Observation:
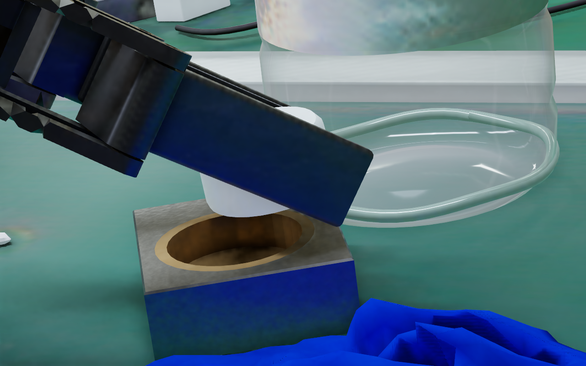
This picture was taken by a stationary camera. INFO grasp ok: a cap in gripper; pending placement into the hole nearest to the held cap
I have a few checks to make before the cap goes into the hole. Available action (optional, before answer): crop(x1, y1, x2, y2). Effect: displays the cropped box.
crop(110, 0, 460, 350)
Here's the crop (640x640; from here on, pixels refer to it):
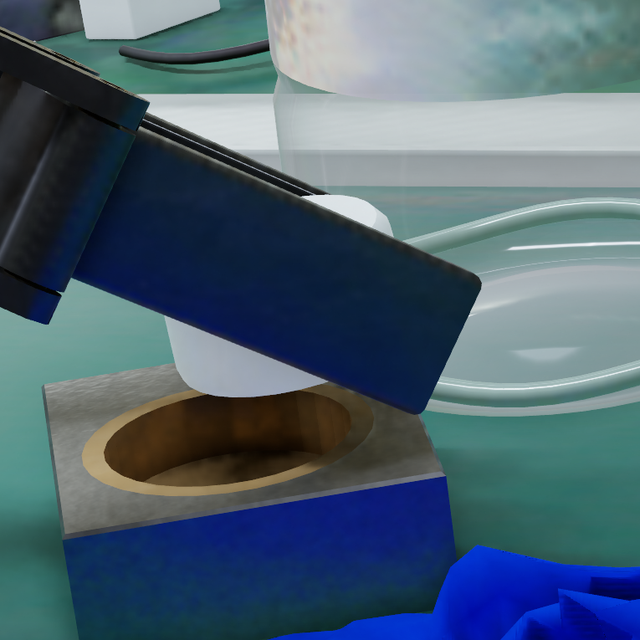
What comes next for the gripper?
Swing the cap's top 6 degrees right, pivoting on its bottom. Move the cap 12 mm left and 2 mm closer to the camera. Then guide it straight in.
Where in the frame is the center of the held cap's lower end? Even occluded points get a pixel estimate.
(296, 344)
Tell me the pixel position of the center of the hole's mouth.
(227, 436)
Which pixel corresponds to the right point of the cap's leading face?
(415, 315)
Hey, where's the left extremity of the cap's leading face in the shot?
(178, 374)
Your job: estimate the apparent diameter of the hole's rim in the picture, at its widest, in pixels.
249 px
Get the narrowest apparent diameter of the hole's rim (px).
92 px
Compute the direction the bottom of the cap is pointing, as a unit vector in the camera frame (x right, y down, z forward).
[0.23, 0.90, 0.36]
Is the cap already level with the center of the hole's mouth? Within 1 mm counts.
no
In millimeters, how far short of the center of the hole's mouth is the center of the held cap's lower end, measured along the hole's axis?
12 mm
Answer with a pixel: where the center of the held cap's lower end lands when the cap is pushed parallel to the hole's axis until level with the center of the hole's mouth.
(307, 418)
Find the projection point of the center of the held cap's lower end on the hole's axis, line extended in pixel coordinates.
(216, 361)
